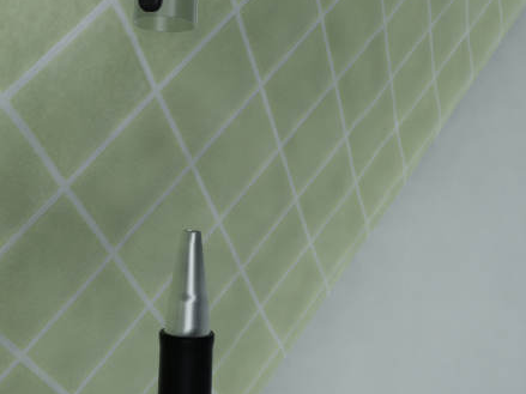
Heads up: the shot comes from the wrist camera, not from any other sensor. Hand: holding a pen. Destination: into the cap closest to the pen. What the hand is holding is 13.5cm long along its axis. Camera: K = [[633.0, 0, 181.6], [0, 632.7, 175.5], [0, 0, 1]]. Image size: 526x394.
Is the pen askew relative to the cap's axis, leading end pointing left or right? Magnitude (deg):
0°

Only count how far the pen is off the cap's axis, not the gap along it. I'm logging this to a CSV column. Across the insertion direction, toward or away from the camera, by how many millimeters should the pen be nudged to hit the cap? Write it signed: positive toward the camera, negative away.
1.1

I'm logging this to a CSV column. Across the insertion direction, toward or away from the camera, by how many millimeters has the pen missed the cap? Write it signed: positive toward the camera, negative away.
-1.1

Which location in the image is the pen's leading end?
(190, 230)

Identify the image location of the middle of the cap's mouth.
(164, 24)

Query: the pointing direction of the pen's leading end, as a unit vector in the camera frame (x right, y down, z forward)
[0.04, -1.00, 0.02]

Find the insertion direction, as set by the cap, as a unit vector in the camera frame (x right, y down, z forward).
[0.05, -1.00, 0.02]

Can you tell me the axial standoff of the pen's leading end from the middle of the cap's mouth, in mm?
30.9 mm

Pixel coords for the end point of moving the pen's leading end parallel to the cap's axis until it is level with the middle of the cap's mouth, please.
(200, 28)

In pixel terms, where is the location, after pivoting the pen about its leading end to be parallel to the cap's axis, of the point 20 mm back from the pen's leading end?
(184, 362)

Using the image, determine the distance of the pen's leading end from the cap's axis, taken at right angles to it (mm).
5.5 mm
